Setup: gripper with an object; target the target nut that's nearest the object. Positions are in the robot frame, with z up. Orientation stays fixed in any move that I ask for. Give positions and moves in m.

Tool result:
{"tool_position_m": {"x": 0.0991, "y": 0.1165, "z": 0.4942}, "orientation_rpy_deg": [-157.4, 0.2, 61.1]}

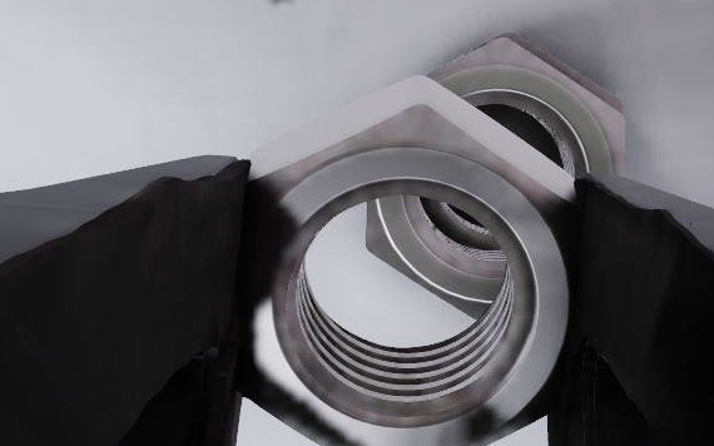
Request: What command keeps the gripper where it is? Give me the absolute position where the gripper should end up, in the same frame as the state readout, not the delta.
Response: {"x": 0.0991, "y": 0.1165, "z": 0.4942}
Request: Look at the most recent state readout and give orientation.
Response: [-157.4, 0.2, 61.1]
